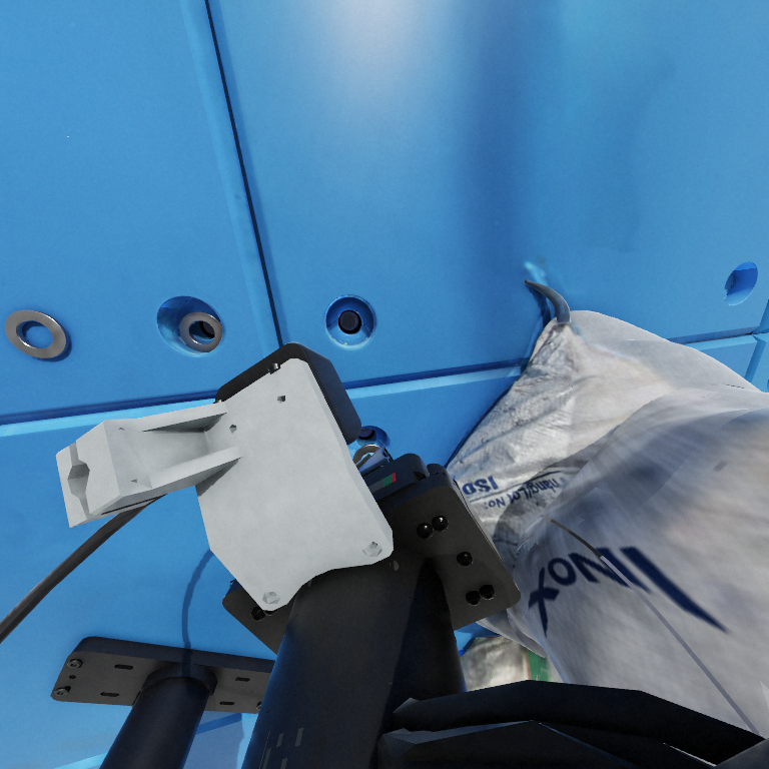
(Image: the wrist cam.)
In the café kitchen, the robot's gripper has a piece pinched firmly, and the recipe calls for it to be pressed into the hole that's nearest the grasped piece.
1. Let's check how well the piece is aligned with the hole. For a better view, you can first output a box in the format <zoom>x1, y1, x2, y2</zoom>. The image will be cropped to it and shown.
<zoom>310, 400, 420, 510</zoom>
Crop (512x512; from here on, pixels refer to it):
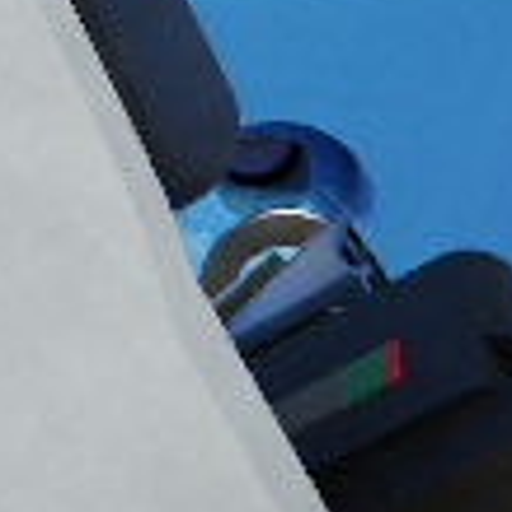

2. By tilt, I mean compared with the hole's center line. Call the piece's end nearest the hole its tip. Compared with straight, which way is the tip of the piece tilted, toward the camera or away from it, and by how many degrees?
Away from the camera, 10°

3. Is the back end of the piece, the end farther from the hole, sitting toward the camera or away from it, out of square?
Toward the camera

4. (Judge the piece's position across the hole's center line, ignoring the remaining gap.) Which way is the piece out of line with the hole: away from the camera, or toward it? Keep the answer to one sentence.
It is out of line away from the camera.

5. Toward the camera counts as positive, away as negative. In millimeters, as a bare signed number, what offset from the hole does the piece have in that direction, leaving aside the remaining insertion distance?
-1.7

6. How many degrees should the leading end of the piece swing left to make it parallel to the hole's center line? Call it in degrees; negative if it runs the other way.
3

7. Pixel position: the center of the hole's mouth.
(271, 215)

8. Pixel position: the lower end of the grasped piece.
(283, 287)

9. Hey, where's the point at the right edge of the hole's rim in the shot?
(373, 193)

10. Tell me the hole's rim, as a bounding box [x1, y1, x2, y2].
[167, 122, 371, 305]

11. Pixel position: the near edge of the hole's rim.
(253, 122)

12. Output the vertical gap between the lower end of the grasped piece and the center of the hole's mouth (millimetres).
21.7

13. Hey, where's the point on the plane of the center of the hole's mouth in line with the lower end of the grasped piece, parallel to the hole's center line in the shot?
(271, 223)
